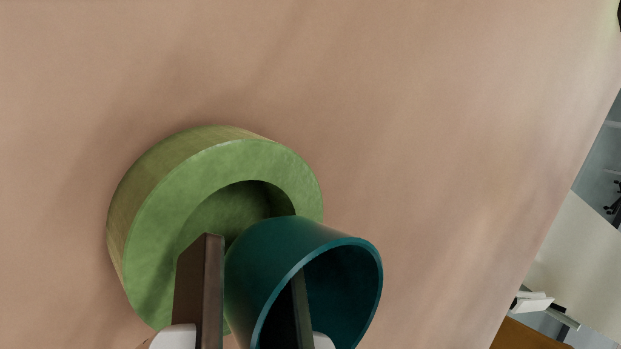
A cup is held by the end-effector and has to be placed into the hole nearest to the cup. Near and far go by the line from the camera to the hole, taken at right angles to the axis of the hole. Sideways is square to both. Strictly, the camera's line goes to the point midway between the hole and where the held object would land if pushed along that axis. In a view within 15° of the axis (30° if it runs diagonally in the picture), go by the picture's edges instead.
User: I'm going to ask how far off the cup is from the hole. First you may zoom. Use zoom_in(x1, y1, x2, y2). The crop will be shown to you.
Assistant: zoom_in(70, 69, 350, 349)
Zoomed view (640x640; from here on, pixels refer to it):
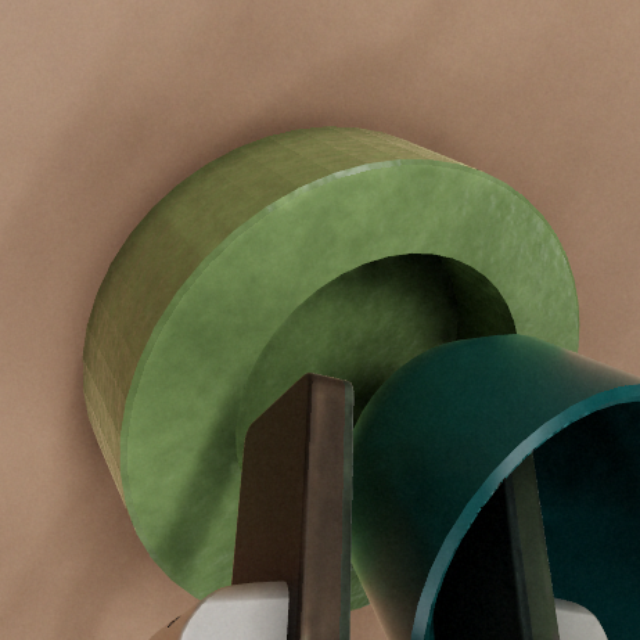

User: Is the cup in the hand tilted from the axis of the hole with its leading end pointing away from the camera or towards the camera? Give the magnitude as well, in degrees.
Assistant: 0°

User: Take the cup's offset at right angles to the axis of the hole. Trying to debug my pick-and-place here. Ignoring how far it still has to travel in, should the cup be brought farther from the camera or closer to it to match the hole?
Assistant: Closer

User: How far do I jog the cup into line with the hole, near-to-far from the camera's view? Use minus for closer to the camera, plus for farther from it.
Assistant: -15 mm
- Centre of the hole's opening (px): (393, 400)
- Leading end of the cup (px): (444, 439)
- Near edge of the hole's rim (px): (294, 310)
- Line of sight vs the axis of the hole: 40°
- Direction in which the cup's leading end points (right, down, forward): [-0.62, -0.29, 0.73]
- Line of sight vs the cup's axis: 45°
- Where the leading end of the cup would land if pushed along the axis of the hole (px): (438, 433)
